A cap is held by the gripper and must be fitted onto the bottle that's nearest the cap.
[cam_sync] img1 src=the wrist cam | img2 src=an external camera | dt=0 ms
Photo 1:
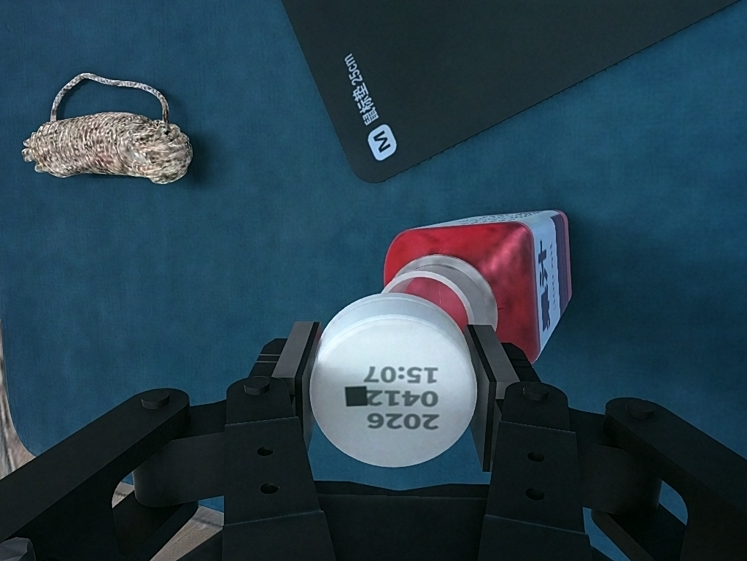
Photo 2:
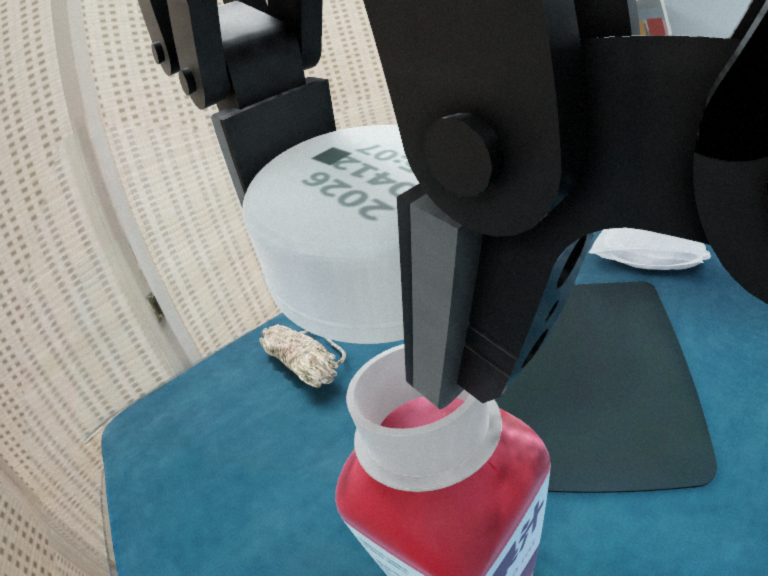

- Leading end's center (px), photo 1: (392, 365)
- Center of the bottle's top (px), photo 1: (422, 323)
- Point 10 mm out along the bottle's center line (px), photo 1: (411, 330)
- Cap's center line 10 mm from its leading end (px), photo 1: (392, 383)
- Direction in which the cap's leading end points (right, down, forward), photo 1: [0.02, -0.28, 0.96]
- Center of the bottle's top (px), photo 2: (413, 381)
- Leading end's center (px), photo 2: (375, 252)
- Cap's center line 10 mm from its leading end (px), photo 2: (369, 207)
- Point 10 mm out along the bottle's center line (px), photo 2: (403, 348)
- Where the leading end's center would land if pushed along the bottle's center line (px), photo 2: (416, 394)
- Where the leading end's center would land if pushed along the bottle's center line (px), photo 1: (434, 334)
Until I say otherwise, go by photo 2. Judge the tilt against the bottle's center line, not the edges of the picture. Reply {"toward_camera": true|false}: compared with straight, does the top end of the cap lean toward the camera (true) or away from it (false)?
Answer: {"toward_camera": true}
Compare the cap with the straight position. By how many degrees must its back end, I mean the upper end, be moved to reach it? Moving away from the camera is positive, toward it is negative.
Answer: +23°
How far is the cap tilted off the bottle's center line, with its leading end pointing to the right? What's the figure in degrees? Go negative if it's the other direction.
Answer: -7
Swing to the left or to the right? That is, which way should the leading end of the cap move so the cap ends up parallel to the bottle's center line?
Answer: Right
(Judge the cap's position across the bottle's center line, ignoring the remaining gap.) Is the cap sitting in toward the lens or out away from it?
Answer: in
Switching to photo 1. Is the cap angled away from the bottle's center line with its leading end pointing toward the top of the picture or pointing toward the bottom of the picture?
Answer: Up
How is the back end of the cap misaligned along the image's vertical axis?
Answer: Tilted down
